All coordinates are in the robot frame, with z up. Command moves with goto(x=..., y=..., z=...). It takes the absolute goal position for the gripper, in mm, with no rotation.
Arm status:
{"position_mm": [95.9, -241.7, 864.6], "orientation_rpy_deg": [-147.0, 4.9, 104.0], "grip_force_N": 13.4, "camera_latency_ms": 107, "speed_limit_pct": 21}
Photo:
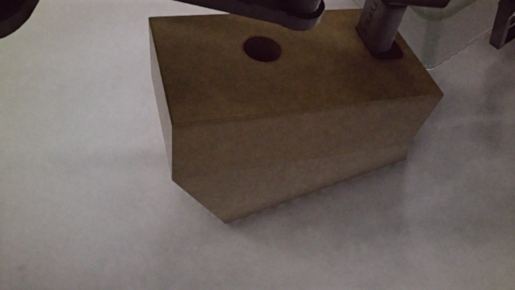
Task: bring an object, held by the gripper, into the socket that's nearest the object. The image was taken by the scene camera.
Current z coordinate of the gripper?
864.6
